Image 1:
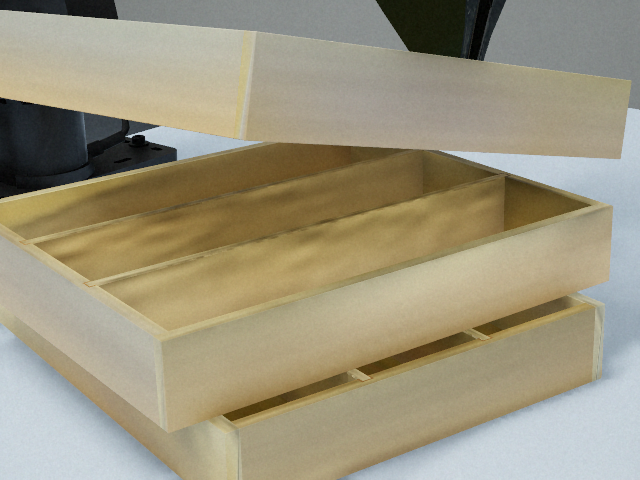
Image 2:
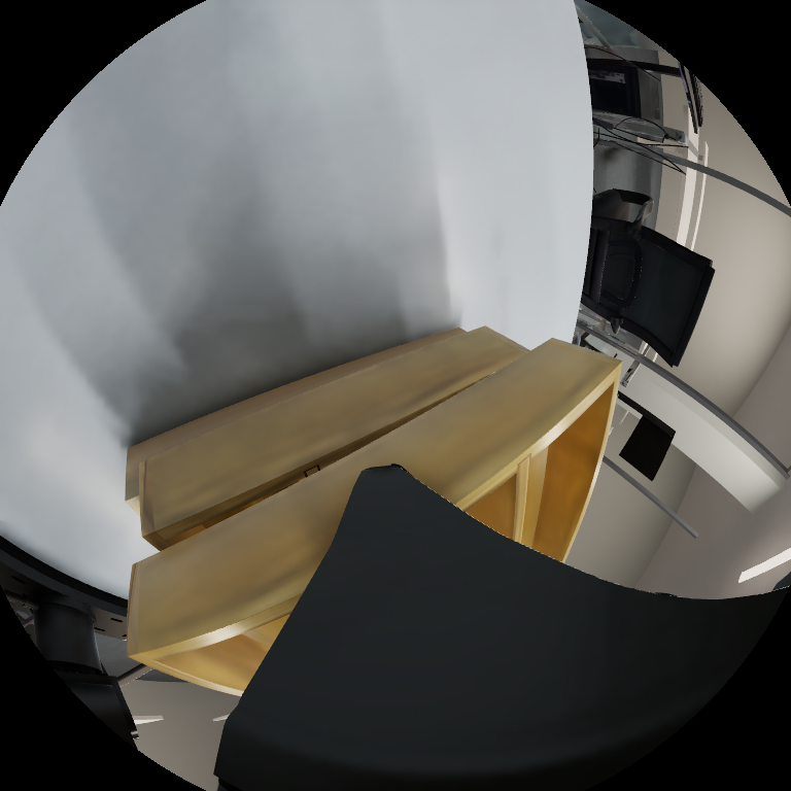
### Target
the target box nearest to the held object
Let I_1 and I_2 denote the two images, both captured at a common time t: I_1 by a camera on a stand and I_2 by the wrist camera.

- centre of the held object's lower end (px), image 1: (297, 125)
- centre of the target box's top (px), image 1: (279, 206)
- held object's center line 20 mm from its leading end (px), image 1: (301, 84)
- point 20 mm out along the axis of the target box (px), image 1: (277, 168)
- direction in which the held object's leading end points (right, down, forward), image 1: [-0.11, 0.99, 0.13]
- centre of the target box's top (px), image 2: (389, 547)
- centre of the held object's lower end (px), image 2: (426, 584)
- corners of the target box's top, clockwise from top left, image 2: (140, 537), (534, 351), (464, 537), (306, 635)
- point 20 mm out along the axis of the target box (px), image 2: (405, 568)
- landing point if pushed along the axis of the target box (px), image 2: (391, 540)
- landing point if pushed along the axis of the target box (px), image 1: (299, 202)
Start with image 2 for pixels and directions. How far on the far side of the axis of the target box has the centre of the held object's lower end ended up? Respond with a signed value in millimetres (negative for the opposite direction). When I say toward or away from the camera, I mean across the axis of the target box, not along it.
-10.7
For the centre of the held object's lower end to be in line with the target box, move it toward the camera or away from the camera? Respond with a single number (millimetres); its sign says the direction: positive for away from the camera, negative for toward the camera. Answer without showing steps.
10.7
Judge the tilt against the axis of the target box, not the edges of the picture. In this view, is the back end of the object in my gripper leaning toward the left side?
Yes
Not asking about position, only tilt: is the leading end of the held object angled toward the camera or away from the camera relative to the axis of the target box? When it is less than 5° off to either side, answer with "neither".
away
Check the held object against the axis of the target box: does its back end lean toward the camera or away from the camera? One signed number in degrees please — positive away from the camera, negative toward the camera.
-14
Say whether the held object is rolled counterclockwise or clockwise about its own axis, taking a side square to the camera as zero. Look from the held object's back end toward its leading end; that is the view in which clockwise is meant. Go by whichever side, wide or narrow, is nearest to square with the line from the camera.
clockwise
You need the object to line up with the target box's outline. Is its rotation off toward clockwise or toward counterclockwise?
It's off toward counterclockwise.
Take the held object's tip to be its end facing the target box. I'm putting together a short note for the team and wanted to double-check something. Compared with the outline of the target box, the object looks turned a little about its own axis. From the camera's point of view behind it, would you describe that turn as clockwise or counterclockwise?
Counterclockwise
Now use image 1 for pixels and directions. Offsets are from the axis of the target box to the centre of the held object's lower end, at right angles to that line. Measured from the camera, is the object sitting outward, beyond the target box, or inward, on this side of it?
Outward
